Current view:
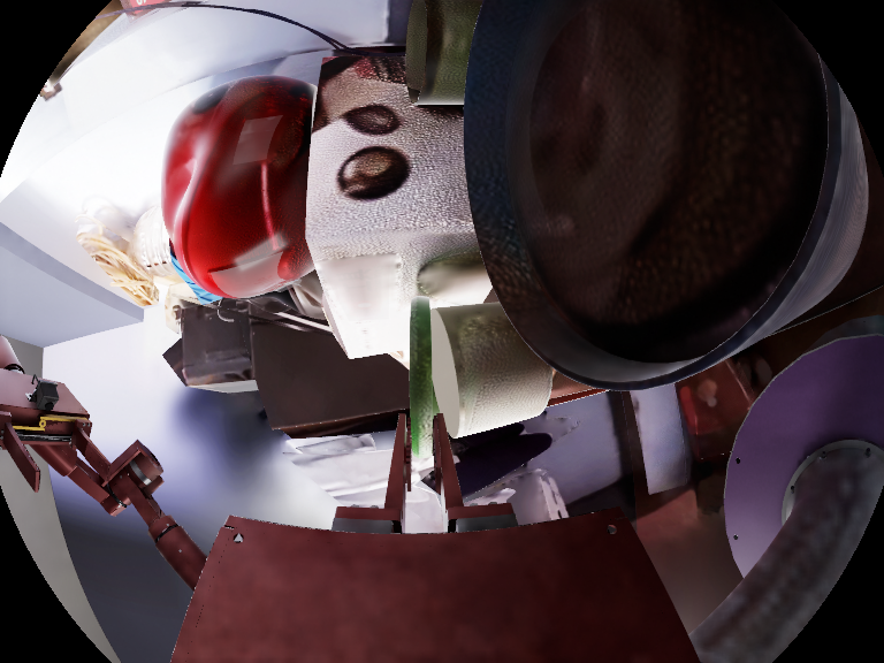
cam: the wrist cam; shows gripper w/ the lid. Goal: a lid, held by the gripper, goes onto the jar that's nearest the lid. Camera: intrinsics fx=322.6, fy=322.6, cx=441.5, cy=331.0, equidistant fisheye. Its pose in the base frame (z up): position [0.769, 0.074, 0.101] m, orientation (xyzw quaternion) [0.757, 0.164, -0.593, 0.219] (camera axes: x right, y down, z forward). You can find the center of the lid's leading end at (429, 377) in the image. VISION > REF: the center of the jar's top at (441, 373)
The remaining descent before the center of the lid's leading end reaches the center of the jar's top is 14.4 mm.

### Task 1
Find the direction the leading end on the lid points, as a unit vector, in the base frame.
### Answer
[0.18, -0.04, -0.98]

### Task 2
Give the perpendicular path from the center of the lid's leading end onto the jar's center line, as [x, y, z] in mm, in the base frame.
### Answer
[-23.4, -18.1, 0.0]

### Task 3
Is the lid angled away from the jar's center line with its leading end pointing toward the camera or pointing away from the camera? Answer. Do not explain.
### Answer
Toward

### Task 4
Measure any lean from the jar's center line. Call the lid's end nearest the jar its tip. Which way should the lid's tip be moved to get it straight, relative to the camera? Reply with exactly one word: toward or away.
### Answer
away

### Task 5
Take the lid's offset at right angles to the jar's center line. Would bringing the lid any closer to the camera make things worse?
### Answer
Yes

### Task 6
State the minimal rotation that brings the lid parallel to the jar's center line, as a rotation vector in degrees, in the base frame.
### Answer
[2, 11, 0]

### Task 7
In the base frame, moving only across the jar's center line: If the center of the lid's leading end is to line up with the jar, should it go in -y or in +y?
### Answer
-y

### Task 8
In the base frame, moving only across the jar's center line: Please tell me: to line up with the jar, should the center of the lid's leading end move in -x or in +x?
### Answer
-x

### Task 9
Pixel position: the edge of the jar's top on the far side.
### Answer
(431, 375)

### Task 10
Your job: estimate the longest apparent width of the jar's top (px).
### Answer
132

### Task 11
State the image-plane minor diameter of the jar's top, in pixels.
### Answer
25

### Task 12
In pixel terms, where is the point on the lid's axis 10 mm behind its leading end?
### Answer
(416, 377)

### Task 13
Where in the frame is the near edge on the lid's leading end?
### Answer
(432, 375)

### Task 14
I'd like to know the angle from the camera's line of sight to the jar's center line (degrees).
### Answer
80

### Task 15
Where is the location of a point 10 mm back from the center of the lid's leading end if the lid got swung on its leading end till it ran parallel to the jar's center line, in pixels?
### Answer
(416, 379)

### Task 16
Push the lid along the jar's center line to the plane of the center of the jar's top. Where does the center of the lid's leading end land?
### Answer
(448, 374)
